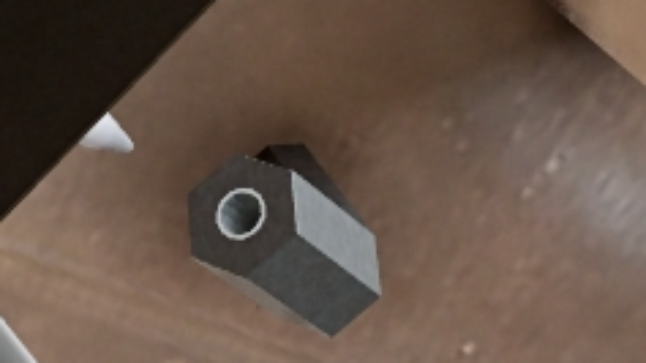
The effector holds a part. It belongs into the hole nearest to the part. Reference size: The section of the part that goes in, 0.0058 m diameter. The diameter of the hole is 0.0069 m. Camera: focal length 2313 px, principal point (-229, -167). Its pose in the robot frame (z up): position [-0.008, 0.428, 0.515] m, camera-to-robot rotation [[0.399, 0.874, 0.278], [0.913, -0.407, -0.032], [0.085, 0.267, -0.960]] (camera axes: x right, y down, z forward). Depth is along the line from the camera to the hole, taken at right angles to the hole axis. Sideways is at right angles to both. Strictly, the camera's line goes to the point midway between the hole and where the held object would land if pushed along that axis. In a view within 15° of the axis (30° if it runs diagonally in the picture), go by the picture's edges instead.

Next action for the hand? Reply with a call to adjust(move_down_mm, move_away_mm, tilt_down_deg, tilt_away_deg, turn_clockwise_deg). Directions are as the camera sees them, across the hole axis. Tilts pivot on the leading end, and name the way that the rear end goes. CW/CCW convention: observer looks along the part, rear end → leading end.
adjust(-2.0, -1.7, -3, 10, 0)
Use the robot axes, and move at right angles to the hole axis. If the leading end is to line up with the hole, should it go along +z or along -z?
+z
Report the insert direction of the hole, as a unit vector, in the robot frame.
[0.81, 0.33, -0.49]
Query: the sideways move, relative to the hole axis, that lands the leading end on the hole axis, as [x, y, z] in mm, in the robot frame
[-0.3, 2.3, 1.1]
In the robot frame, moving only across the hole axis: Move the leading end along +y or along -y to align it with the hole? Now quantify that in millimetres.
2.3 mm +y
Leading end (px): (126, 146)
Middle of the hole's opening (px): (240, 213)
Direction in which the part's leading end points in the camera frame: [0.50, 0.32, 0.80]
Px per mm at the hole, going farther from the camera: 5.8
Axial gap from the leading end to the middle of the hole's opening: 31.4 mm
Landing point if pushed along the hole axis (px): (225, 218)
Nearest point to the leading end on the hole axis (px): (142, 140)
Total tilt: 11°
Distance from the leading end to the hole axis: 2.6 mm
